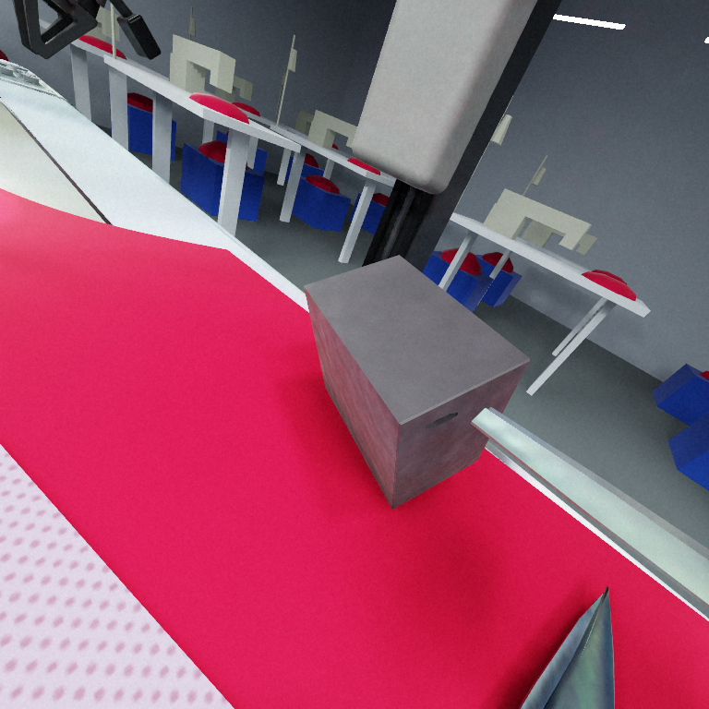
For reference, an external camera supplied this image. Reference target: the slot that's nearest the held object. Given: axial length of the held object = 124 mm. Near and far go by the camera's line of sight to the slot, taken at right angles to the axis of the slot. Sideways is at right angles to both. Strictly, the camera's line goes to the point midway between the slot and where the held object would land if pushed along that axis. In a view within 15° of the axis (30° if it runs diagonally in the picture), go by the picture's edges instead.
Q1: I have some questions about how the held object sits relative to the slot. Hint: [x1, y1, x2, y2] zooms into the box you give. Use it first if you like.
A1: [370, 350, 630, 610]
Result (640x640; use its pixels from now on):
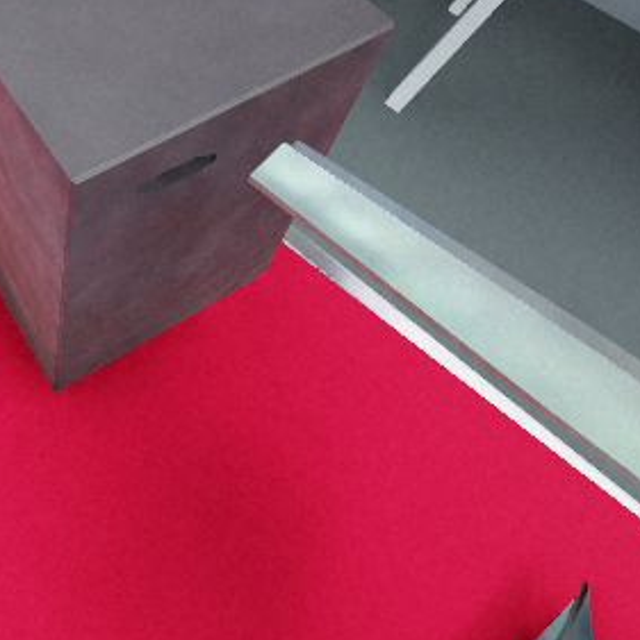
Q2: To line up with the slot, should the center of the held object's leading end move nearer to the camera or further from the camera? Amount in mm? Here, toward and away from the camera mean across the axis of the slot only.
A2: 4.8 mm further
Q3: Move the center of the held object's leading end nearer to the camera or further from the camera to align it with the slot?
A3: further
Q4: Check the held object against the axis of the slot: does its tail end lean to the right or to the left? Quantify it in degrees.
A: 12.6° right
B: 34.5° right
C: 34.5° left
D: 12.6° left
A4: A
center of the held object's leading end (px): (270, 158)
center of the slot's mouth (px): (177, 173)
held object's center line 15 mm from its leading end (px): (436, 276)
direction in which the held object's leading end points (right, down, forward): [-0.66, -0.52, 0.54]
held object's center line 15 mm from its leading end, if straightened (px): (406, 303)
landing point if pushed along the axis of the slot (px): (226, 110)
